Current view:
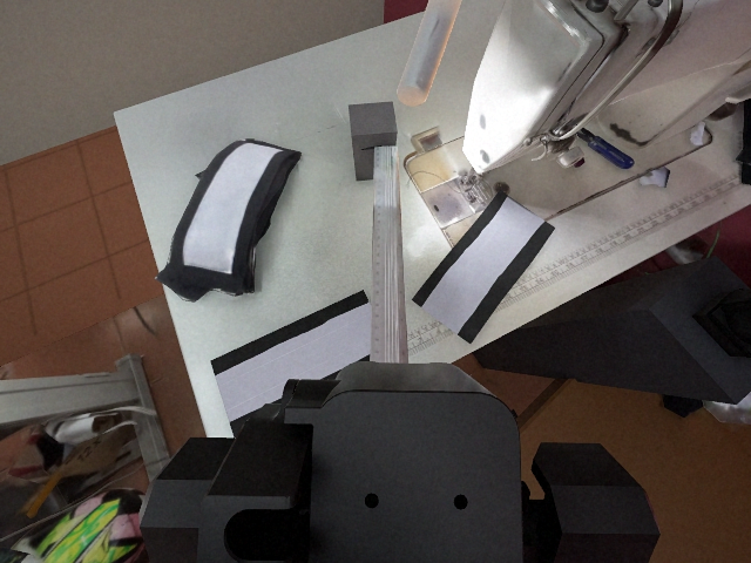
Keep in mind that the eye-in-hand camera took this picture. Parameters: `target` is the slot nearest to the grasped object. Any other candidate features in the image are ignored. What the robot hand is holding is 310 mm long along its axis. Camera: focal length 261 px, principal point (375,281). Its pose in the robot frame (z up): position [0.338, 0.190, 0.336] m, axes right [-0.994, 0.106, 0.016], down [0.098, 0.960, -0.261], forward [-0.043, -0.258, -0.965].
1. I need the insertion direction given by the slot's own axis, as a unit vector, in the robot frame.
[0.00, -1.00, 0.00]
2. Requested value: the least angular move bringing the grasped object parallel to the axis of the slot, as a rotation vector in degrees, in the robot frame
[-13, 0, 7]
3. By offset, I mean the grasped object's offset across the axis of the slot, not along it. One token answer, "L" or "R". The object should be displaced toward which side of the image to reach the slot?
L
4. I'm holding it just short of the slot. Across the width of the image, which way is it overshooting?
To the right.
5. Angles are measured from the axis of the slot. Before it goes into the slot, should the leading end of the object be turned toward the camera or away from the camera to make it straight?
toward
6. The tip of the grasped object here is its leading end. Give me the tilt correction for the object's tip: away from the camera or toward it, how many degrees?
Toward the camera, 13°
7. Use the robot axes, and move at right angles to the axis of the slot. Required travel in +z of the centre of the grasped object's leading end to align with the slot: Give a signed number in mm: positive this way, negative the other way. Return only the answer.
-2.8
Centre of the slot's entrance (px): (373,147)
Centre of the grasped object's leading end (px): (386,146)
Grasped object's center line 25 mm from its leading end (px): (386,160)
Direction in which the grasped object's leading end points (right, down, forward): [0.01, -0.88, 0.47]
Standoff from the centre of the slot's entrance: 2.5 mm
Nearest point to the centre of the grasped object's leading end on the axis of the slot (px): (373,149)
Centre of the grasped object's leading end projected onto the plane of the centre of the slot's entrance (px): (385,145)
